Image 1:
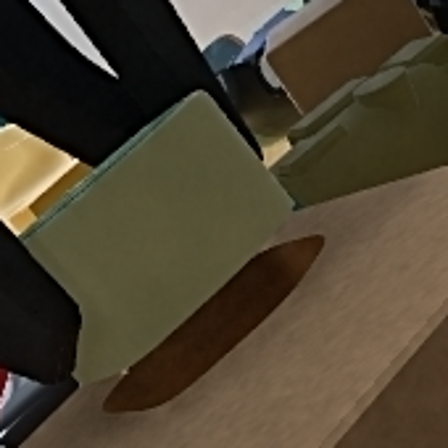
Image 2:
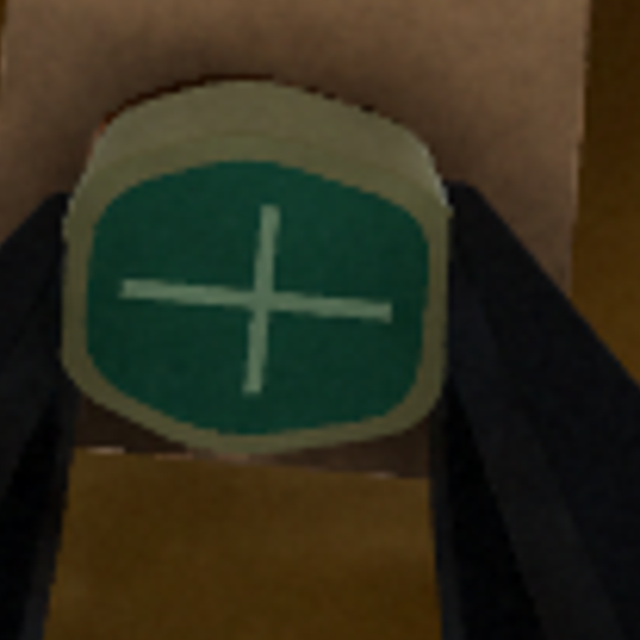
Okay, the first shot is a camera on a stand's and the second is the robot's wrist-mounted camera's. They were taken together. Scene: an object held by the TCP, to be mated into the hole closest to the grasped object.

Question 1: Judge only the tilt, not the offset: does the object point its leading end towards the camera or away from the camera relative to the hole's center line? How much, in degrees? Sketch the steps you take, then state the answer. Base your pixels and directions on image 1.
If it were straight, the object would be seen about 77° from end-on
It's seen about 81° from end-on
Its tail end leans 81 - 77 = 4° away from the camera, so its leading end points towards the camera
Answer: towards, 4 deg
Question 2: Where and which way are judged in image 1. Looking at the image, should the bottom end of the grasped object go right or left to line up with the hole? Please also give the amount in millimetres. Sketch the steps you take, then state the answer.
Leading end at [189, 291], hole at [215, 321]
Gap along the axis ≈ 4.8 mm
Pushed straight in, it lands at [214, 324]
Its miss has a component of 1.7 px left
Scale that way ≈ 8.76 px/mm
Offset = 1.7 / 8.76 = 0.2 mm
Answer: right, 0.2 mm
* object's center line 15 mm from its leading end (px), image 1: [98, 185]
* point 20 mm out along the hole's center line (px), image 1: [102, 179]
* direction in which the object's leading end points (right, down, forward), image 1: [0.60, 0.72, 0.34]
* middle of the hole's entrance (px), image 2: [251, 215]
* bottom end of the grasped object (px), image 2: [258, 222]
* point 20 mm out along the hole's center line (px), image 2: [249, 284]
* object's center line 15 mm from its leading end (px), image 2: [256, 293]
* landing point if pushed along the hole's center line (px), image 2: [258, 208]
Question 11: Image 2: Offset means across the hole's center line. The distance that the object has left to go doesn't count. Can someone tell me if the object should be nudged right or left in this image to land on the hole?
It should be nudged left.
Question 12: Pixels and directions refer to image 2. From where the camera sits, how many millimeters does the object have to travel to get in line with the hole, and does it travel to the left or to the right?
0.6 mm, to the left
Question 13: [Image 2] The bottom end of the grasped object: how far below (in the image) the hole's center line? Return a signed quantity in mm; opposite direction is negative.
-0.6
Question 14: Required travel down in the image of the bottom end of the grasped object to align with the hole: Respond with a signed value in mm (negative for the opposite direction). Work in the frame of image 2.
0.6
